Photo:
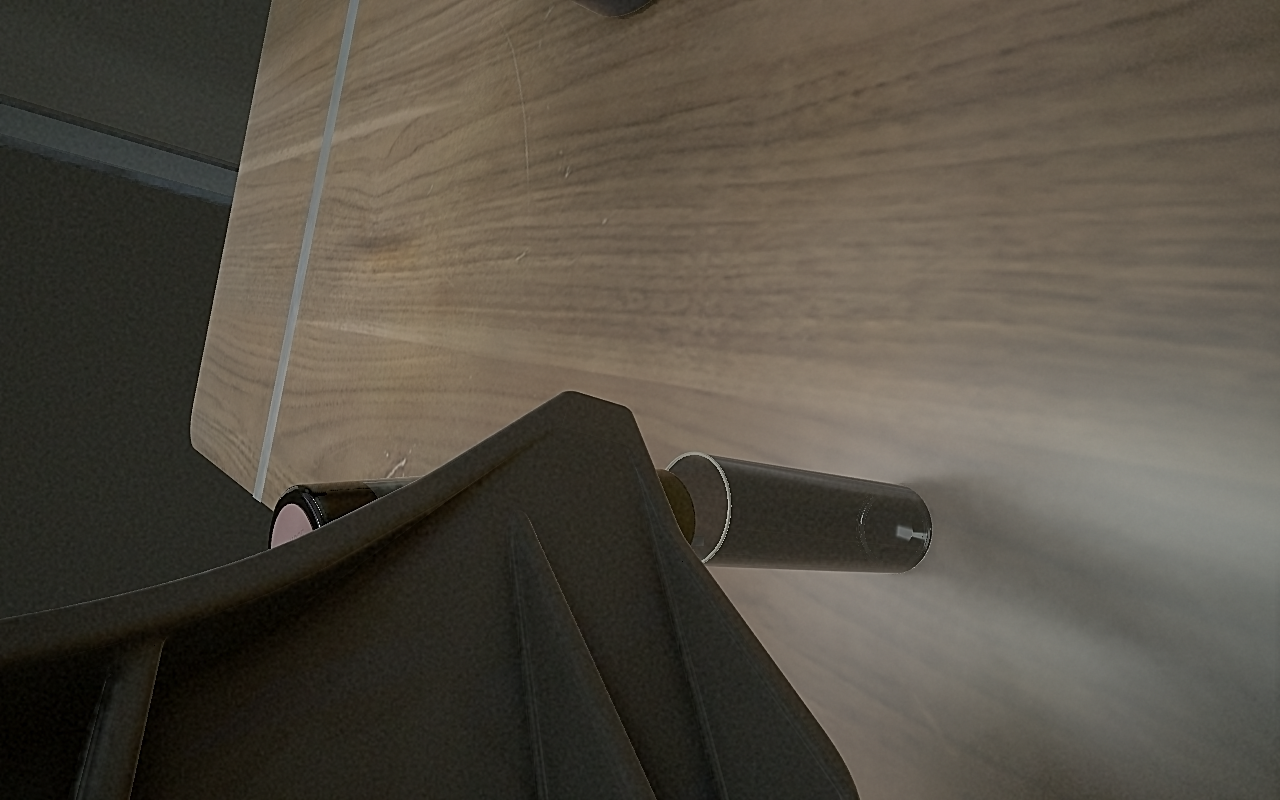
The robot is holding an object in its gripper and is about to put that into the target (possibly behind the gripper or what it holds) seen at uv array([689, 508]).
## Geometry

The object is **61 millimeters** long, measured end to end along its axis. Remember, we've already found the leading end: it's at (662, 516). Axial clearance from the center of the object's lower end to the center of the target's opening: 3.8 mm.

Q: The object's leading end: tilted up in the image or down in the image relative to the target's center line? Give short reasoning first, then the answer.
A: Leading end at (662, 516)
10 mm back along its center line: (616, 522)
If it were straight, that would be at (613, 512)
The difference has a component of 9.8 px down in the image
At about 6.44 px/mm, that's 9.8 / 6.44 = 1.5 mm
Its tail end leans asin(1.5 / 10) = 9° that way, so its leading end points up in the image
Answer: up

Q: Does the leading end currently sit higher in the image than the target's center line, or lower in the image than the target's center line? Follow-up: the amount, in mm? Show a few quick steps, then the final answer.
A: Leading end at (662, 516), target at (689, 508)
Gap along the axis ≈ 3.8 mm
Pushed straight in, it lands at (679, 518)
Its miss has a component of 10.6 px down in the image
Scale that way ≈ 6.07 px/mm
Offset = 10.6 / 6.07 = 1.7 mm
Answer: lower, 1.7 mm

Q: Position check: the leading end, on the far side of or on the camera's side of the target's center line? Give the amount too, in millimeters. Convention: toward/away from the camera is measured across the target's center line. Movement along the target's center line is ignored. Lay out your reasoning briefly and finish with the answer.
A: Leading end at (662, 516), target at (689, 508)
Gap along the axis ≈ 3.8 mm
Pushed straight in, it lands at (679, 518)
Its miss has a component of 8.9 px away from the camera
Scale that way ≈ 4.03 px/mm
Offset = 8.9 / 4.03 = 2.2 mm
Answer: far side, 2.2 mm

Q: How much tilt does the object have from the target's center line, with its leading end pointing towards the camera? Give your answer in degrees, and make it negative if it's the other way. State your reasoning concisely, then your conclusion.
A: If it were straight, the object would be seen about 50° from end-on
It's seen about 46° from end-on
Its tail end leans 50 - 46 = 4° towards the camera, so its leading end points away from the camera
Answer: -4

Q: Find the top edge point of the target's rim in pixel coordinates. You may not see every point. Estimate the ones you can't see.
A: (693, 454)

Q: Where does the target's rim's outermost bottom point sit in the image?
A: (684, 563)

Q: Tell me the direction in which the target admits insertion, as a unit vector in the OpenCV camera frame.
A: [0.77, 0.15, 0.62]

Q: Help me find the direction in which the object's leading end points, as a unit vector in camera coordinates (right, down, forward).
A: [0.73, 0.00, 0.68]
